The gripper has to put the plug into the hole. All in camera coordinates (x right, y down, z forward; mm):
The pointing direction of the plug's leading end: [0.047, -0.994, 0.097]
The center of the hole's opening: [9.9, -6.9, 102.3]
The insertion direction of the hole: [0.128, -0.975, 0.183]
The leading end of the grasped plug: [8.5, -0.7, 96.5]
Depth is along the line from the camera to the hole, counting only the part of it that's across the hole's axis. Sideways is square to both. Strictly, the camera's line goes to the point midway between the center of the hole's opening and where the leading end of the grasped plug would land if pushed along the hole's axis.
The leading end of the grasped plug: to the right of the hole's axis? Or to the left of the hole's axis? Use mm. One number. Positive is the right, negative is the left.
-0.2
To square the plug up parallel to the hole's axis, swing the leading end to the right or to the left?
right
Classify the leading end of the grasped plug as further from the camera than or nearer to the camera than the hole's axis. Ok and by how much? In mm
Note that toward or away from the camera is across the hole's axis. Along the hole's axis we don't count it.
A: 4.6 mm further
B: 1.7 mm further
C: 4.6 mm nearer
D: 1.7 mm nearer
C
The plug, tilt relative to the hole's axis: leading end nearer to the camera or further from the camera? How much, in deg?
nearer, 5°
